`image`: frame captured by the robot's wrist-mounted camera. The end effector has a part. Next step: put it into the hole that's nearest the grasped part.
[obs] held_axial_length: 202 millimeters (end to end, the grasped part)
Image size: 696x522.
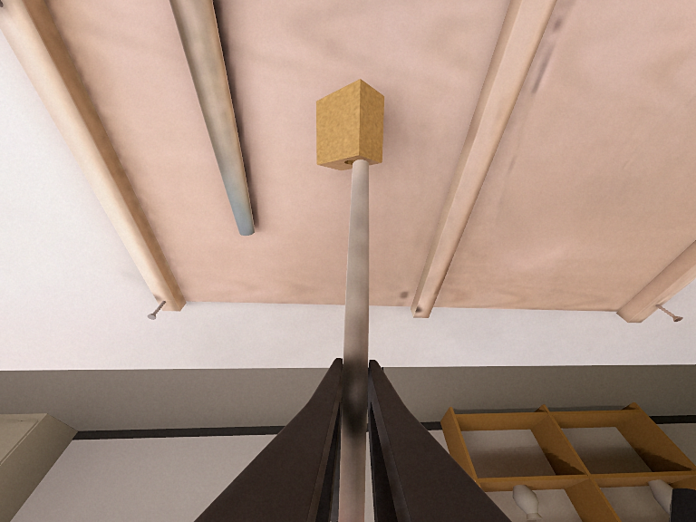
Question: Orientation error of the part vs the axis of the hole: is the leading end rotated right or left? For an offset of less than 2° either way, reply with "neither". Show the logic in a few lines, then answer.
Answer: Leading end at x=360, y=164
50 mm back along its center line: x=358, y=265
If it were straight, that would be at x=358, y=265
The difference has a component of 1.0 px left
At about 2.05 px/mm, that's 1.0 / 2.05 = 0.5 mm
Its back end leans asin(0.5 / 50) = 1° that way, so its leading end points right
Answer: neither
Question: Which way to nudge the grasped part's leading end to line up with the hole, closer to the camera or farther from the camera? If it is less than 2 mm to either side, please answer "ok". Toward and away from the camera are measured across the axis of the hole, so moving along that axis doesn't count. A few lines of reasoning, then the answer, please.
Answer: Leading end at x=360, y=164, hole at x=353, y=162
Gap along the axis ≈ 3.0 mm
Pushed straight in, it lands at x=360, y=157
Its miss has a component of 4.5 px closer to the camera
Scale that way ≈ 0.52 px/mm
Offset = 4.5 / 0.52 = 8.7 mm
Answer: Farther
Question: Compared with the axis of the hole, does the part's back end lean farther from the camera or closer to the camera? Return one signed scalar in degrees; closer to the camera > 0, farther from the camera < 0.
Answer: 18
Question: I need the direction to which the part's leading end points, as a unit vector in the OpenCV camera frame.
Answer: [0.03, -0.99, 0.16]
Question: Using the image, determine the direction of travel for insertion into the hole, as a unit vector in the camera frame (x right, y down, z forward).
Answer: [0.01, -0.99, -0.16]
